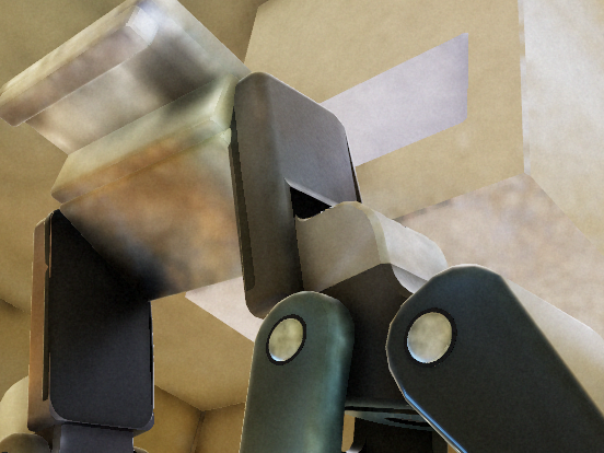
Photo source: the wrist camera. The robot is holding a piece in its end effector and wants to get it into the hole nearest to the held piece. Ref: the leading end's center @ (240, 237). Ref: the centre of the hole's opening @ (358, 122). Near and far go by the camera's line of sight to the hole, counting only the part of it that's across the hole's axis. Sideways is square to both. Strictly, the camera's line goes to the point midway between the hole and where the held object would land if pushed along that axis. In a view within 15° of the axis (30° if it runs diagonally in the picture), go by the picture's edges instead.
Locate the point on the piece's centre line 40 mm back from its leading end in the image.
(57, 91)
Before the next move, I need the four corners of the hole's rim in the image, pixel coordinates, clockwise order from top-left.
(276, 124), (468, 30), (467, 120), (259, 206)
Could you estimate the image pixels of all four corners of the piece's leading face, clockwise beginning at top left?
(178, 219), (347, 159), (321, 260), (145, 305)
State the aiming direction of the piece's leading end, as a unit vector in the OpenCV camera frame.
[0.67, 0.57, 0.48]
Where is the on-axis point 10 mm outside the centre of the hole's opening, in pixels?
(323, 89)
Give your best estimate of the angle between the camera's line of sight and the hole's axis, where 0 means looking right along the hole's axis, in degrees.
57°
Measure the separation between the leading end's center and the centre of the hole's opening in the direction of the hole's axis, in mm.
6.2 mm
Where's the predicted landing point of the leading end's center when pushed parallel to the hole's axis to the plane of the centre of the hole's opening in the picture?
(263, 254)
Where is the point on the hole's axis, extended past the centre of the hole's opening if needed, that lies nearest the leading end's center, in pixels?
(337, 102)
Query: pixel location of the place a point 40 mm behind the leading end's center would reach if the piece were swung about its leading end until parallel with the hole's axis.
(55, 99)
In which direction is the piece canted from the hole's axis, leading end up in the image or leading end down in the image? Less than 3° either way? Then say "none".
none
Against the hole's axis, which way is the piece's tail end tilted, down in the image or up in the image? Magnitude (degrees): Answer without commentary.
Up, 1°
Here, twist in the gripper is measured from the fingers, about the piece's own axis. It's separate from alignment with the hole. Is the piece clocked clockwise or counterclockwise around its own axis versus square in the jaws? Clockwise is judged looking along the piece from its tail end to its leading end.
Clockwise
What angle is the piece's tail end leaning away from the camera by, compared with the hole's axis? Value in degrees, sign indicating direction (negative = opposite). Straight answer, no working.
3
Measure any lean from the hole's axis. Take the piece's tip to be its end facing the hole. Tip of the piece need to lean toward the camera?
No
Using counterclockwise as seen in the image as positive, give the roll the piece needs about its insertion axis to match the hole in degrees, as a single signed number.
5
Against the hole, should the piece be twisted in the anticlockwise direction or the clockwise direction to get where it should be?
anticlockwise
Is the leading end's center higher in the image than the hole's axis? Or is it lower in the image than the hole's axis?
Lower
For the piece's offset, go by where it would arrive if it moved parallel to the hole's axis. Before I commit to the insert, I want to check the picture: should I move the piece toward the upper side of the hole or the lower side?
Move it toward the upper side in the picture.
